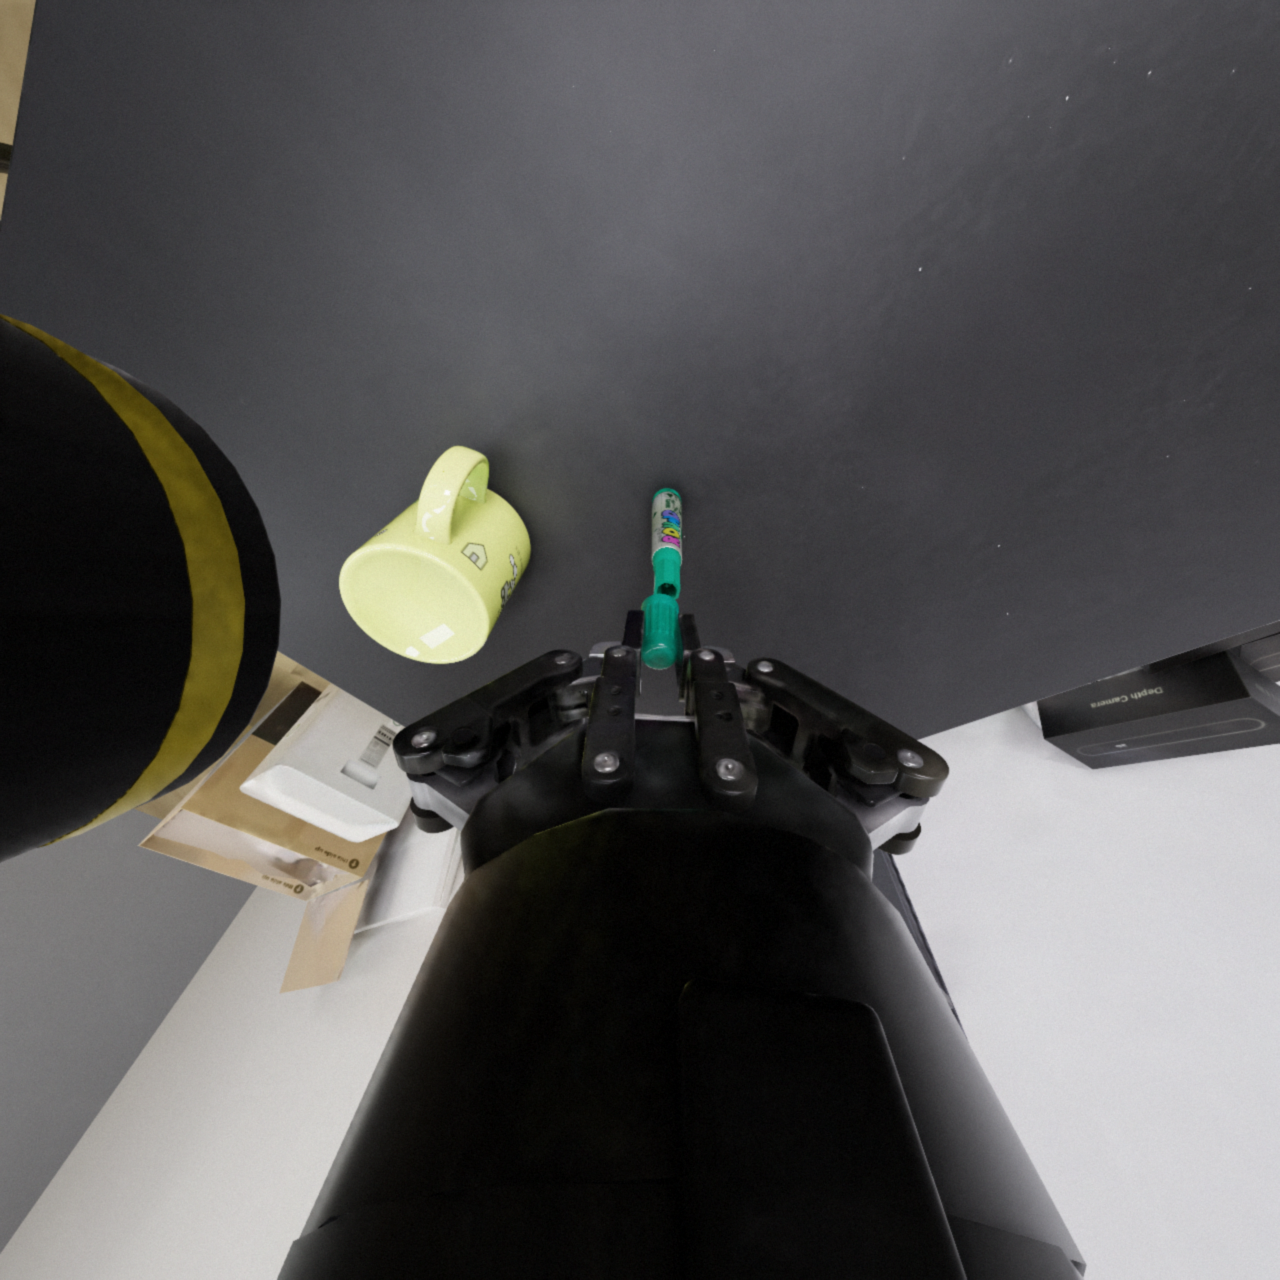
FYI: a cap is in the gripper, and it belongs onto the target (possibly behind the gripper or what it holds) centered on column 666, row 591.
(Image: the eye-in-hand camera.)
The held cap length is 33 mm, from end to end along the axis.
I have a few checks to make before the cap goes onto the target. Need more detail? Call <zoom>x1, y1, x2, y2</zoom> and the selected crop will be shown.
<zoom>590, 570, 710, 690</zoom>
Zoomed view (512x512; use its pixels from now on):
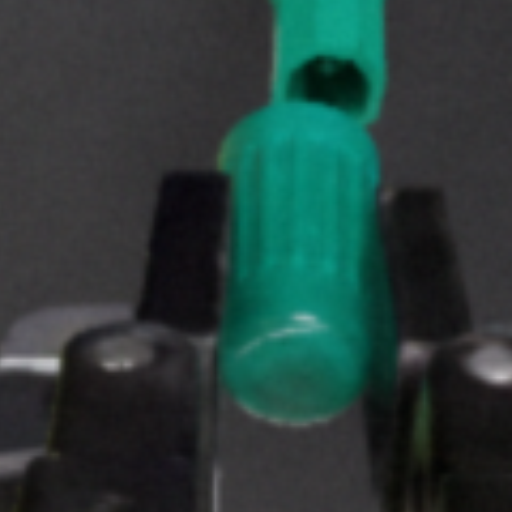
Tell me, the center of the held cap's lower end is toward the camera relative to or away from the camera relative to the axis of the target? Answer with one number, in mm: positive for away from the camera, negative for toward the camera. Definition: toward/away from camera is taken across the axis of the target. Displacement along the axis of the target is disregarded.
0.5
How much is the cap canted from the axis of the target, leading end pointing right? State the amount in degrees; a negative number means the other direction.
0
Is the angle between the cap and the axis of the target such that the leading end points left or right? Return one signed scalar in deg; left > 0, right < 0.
0
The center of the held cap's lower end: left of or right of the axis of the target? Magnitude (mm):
left, 3.3 mm
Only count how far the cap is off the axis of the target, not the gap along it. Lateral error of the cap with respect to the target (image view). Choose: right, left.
Left
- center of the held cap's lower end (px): [297, 166]
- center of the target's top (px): [327, 93]
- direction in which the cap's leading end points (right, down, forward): [0.05, -0.66, 0.75]
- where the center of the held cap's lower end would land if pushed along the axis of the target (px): [298, 96]
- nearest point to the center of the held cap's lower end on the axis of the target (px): [328, 163]
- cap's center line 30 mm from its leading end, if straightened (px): [293, 350]
